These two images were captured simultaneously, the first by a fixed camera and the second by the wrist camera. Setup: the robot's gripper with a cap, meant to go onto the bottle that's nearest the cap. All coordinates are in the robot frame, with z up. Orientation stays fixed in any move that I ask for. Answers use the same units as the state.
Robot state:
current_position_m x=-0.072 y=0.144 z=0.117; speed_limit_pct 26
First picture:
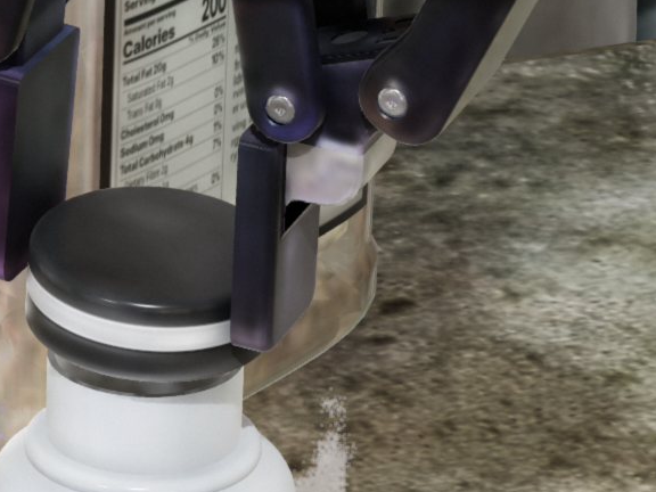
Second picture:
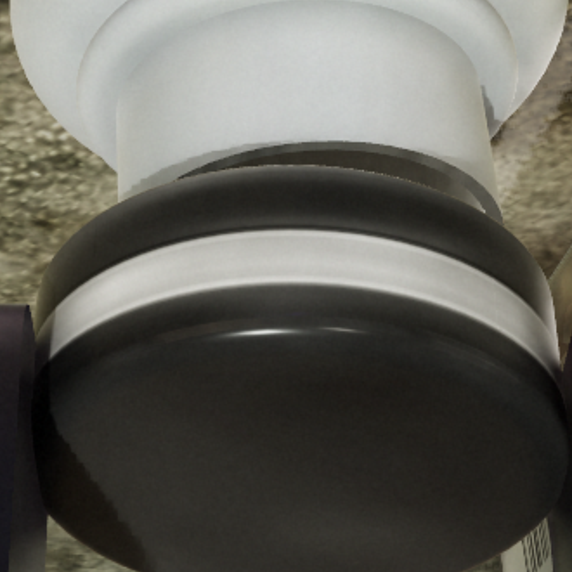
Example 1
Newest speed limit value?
26%
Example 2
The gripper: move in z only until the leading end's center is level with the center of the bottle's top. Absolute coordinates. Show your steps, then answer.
Now at x=-0.072 y=0.144 z=0.117
Move by x=0.000 y=0.000 z=-0.008
x: -0.072 + 0.000 = -0.072
y: 0.144 + 0.000 = 0.144
z: 0.117 - 0.008 = 0.109
Answer: x=-0.072 y=0.144 z=0.109
